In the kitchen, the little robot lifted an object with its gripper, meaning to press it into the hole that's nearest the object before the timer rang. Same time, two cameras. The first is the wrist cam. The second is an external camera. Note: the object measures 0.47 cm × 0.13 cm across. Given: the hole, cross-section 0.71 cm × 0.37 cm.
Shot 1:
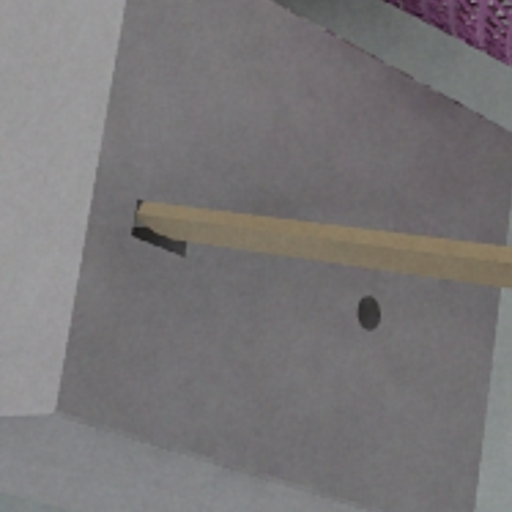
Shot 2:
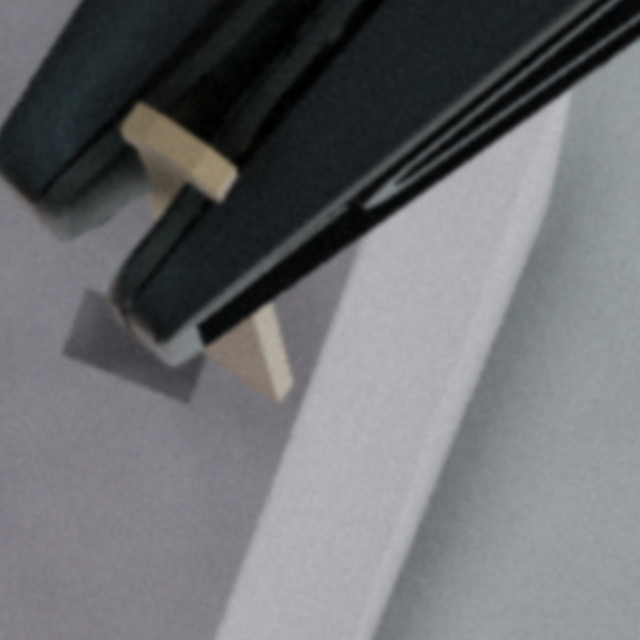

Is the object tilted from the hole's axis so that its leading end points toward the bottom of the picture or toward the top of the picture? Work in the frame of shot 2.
down
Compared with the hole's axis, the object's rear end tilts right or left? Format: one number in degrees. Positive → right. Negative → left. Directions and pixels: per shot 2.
+9
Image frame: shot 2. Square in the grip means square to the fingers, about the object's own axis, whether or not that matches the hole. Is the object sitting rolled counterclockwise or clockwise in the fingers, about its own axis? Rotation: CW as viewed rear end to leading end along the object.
counterclockwise
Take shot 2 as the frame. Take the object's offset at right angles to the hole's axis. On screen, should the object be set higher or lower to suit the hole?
higher
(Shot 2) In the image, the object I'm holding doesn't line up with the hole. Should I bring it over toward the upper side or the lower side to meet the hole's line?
upper
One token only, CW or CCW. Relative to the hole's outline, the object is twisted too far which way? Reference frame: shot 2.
CW
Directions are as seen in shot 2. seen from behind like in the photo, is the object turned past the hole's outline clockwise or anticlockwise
clockwise
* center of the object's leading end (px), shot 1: (148, 219)
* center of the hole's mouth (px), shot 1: (161, 228)
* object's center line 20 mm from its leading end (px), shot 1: (282, 237)
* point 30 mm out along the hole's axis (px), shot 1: (399, 198)
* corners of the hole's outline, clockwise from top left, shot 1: (137, 198), (190, 220), (184, 257), (131, 235)
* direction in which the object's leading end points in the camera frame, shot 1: [-0.66, -0.11, 0.74]
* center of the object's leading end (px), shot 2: (248, 369)
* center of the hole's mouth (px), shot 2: (137, 345)
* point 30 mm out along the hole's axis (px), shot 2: (12, 388)
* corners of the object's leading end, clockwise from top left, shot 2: (217, 333), (293, 385), (279, 406), (203, 354)
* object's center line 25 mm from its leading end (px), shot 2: (234, 327)
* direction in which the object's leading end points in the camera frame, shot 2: [0.08, 0.12, 0.99]
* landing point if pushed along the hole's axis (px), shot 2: (269, 361)
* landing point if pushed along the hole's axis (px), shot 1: (107, 224)
